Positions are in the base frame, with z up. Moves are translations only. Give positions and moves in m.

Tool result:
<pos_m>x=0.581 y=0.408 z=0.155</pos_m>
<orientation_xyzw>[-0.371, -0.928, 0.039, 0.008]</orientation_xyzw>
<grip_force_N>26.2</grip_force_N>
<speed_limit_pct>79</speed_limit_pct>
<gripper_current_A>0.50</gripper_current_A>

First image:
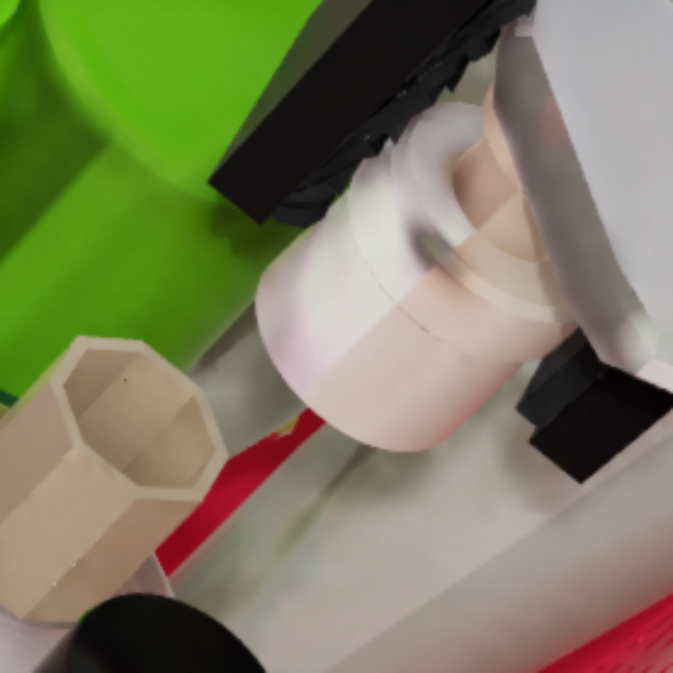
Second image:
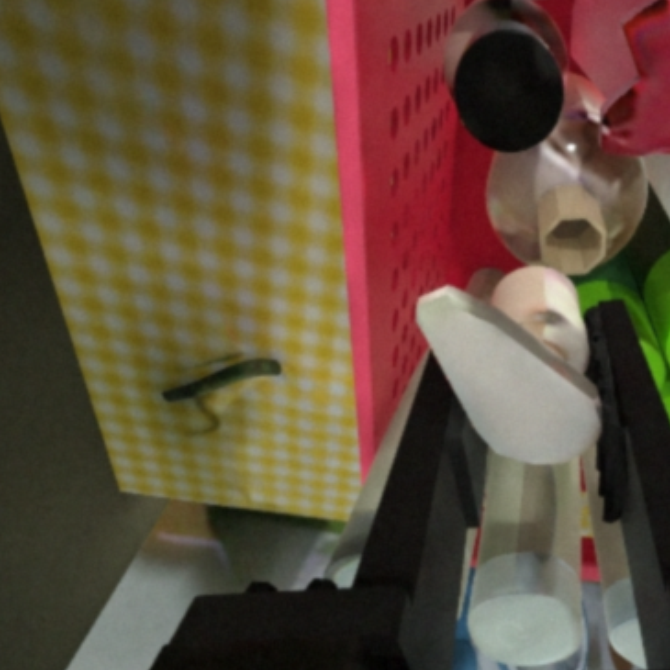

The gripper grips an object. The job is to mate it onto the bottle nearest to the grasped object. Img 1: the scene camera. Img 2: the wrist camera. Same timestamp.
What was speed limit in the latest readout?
79%
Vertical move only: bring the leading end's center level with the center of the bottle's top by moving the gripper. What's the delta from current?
x=0.000 y=0.000 z=-0.017
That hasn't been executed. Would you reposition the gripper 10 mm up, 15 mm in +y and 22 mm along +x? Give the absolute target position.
x=0.603 y=0.423 z=0.165
